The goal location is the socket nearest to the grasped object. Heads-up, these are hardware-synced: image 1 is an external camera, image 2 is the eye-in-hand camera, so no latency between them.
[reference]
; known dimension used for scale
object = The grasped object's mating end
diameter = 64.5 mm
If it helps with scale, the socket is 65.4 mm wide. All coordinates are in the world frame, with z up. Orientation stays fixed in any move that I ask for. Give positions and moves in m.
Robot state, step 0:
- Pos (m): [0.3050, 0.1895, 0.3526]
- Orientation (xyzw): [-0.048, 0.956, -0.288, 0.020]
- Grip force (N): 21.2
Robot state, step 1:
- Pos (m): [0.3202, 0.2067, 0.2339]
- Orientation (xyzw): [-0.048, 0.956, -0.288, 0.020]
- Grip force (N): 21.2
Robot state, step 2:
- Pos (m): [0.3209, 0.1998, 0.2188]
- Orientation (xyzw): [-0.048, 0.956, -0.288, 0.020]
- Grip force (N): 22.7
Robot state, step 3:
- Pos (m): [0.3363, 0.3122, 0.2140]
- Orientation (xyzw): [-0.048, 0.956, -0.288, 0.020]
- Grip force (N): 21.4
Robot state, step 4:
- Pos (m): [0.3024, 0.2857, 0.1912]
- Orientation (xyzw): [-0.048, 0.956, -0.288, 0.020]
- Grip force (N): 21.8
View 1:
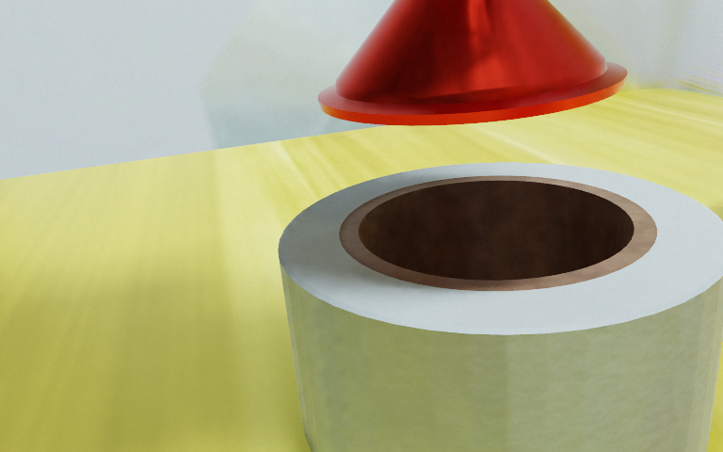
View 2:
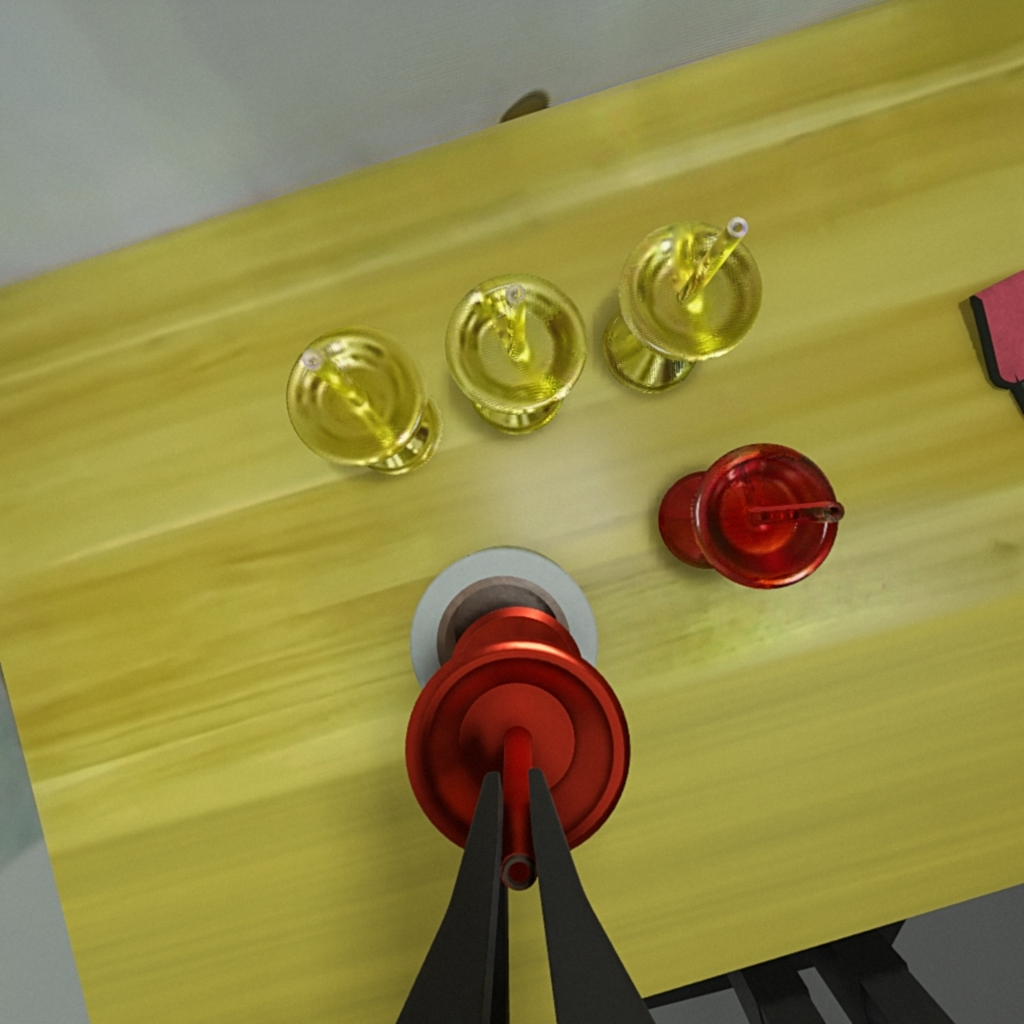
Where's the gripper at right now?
[0.3024, 0.2857, 0.1912]

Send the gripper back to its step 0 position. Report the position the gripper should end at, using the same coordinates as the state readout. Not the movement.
[0.3050, 0.1895, 0.3526]
